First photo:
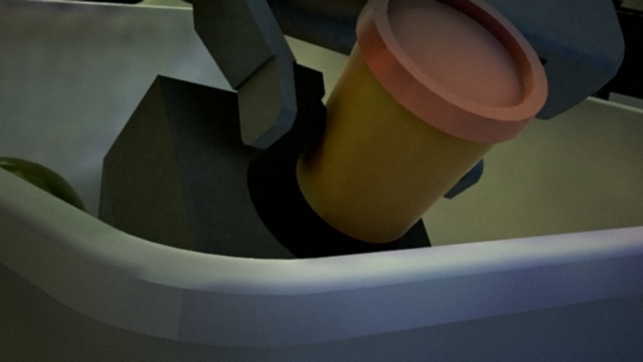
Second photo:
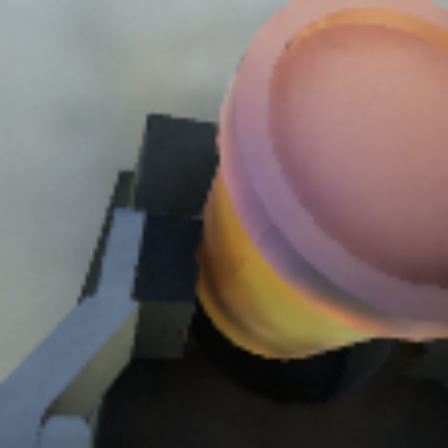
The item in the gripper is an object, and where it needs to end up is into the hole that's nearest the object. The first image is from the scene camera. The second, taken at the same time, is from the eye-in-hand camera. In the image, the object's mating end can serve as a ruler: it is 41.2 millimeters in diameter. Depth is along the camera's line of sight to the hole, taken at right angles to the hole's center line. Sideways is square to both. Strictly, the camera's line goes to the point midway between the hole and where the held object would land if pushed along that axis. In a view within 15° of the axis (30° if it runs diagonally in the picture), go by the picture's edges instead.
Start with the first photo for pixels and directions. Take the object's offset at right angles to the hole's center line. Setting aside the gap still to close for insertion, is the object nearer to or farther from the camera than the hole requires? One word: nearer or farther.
farther
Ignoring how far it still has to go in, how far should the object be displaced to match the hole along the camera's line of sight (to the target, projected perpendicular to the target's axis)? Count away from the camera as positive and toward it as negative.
-4 mm
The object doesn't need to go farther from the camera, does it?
No, it doesn't.
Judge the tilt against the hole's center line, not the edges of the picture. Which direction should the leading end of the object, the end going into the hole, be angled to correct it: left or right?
left
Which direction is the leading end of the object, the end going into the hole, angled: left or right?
right
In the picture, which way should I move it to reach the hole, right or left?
left
